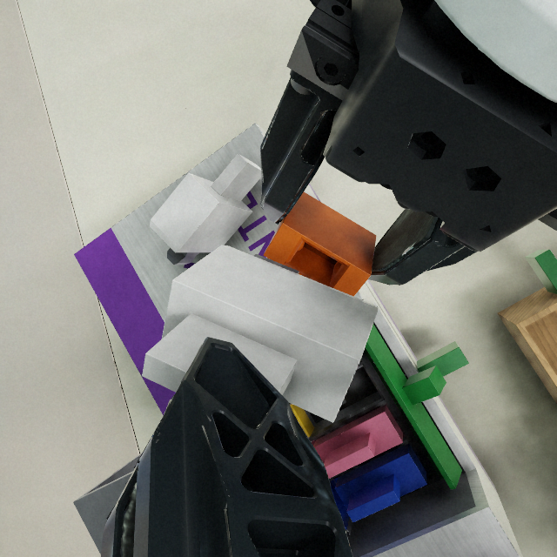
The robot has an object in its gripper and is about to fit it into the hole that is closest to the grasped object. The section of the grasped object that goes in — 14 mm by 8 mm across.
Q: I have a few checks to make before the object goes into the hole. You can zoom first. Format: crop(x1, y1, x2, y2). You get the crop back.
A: crop(90, 190, 370, 470)
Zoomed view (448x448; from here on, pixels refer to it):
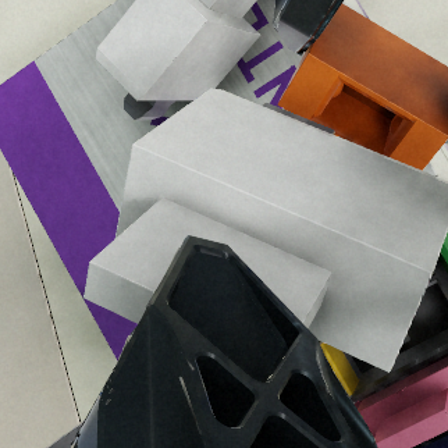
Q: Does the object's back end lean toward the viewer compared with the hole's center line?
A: Yes
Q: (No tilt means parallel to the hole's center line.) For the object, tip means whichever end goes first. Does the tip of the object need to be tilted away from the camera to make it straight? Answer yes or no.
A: no
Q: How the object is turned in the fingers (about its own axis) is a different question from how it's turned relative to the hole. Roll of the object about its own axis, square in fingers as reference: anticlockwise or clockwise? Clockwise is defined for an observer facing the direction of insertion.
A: Anticlockwise
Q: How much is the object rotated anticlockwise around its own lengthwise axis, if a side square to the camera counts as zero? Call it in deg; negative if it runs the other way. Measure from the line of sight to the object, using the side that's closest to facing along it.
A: 24
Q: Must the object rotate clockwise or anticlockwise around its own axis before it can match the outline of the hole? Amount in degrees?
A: Clockwise, 14 degrees
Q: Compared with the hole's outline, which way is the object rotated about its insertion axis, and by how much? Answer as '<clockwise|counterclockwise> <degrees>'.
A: counterclockwise 14
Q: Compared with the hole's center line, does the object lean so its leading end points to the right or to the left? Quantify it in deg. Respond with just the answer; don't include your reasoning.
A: Right, 9 degrees
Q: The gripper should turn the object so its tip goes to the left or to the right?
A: So the tip goes to the left.
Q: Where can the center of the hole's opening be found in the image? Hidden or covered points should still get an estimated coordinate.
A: [361, 119]
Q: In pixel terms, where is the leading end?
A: [299, 129]
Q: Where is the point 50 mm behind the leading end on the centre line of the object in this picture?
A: [171, 265]
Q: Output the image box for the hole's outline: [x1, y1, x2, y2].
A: [314, 80, 410, 157]
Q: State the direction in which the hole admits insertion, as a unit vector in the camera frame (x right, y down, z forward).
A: [0.23, -0.53, 0.81]
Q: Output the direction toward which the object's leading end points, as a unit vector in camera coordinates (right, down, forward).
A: [0.33, -0.37, 0.87]
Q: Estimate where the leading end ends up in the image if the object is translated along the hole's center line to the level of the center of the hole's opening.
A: [312, 99]
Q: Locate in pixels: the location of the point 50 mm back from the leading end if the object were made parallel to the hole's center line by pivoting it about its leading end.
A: [213, 325]
